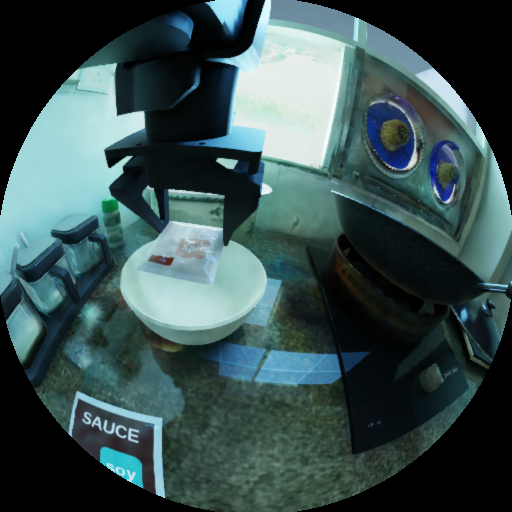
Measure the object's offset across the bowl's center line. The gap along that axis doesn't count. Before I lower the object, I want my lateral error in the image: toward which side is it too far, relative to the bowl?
The left.
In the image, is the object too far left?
Yes
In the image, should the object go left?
No
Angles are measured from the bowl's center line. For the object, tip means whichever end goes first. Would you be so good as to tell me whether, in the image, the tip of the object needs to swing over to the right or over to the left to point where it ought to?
It needs to swing 4° over to the left.
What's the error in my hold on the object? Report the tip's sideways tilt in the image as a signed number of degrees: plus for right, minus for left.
4°
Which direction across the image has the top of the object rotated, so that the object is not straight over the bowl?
Left
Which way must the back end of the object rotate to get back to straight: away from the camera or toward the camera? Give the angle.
Away from the camera, 11°
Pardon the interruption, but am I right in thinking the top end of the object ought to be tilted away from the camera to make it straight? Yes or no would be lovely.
Yes
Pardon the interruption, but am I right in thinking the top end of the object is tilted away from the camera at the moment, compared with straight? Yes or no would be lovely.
No
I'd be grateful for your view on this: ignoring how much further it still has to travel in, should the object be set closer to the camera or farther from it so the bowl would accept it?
farther
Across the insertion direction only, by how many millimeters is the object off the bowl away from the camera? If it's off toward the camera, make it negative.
-18.5 mm
